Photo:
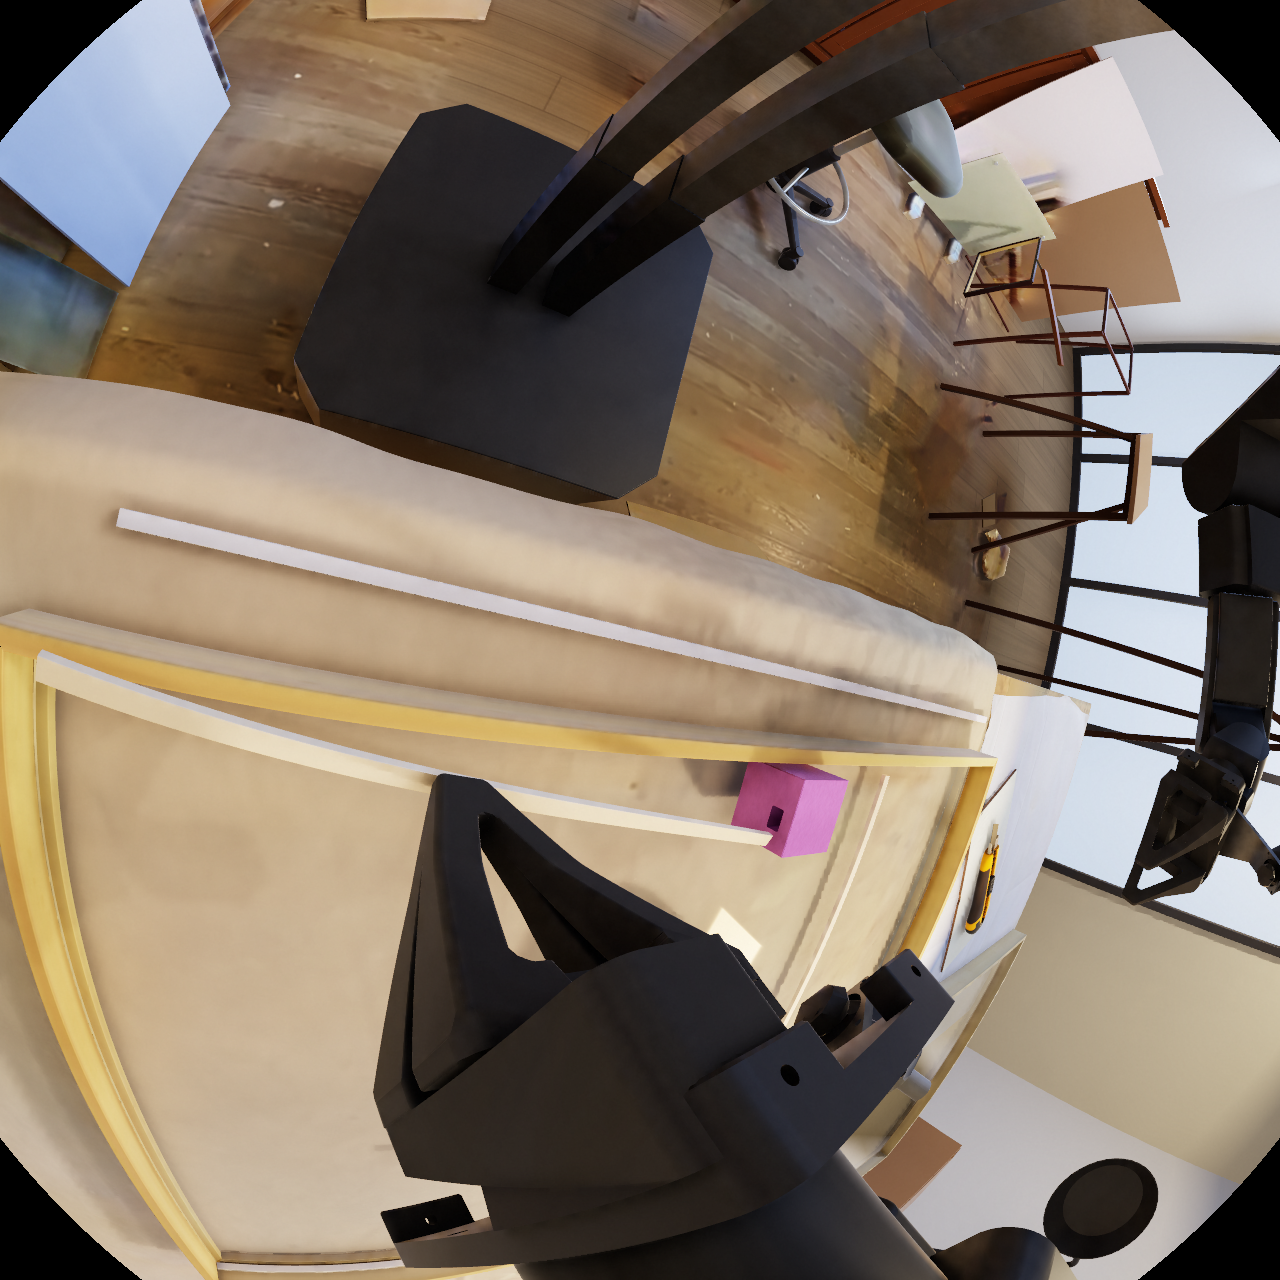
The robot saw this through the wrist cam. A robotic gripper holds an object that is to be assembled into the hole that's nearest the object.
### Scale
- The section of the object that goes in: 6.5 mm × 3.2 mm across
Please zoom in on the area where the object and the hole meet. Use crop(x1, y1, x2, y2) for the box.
crop(710, 790, 820, 900)
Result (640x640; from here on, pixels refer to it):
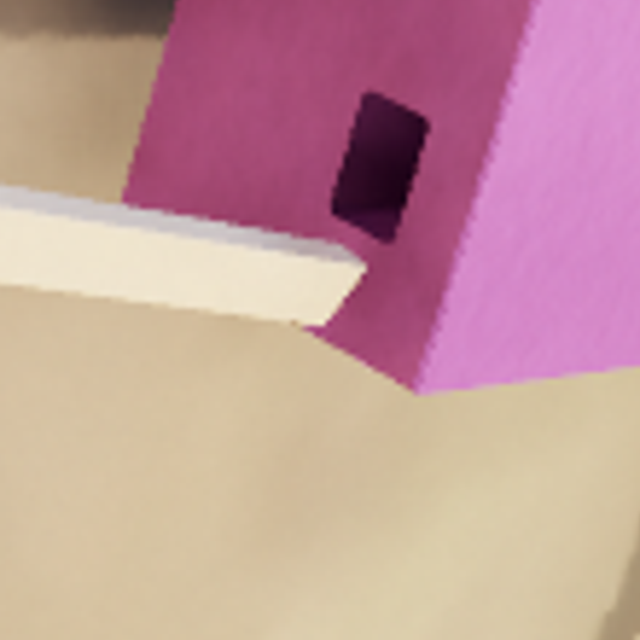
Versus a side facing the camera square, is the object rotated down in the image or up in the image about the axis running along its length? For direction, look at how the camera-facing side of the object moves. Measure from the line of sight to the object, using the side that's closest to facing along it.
Down
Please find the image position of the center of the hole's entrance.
(378, 166)
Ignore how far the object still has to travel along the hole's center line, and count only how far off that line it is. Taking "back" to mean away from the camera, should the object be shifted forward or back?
back
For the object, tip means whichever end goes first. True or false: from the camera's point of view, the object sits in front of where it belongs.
True
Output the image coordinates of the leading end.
(331, 284)
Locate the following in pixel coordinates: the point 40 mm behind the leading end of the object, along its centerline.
(23, 255)
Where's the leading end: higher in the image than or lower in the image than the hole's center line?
Lower
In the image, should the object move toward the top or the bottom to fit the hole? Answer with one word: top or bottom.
top
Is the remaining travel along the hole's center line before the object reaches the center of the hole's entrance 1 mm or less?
No
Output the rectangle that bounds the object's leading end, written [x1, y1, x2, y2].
[295, 241, 367, 328]
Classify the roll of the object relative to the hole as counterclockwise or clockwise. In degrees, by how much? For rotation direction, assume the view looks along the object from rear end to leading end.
Clockwise, 14°
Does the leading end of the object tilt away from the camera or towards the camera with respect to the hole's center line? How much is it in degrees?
Away, 12°
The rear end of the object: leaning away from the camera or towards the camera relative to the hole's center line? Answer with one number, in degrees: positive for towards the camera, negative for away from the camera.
12
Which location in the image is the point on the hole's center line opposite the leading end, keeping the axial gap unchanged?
(317, 169)
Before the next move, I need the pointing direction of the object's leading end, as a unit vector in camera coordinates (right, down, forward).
[0.68, 0.32, 0.66]
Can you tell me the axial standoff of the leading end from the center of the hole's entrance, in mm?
7.2 mm
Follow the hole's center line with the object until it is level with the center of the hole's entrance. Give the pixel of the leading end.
(393, 280)
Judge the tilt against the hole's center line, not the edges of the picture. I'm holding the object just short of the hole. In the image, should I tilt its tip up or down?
Up
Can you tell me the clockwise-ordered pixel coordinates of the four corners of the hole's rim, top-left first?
(364, 86), (431, 119), (392, 247), (327, 212)
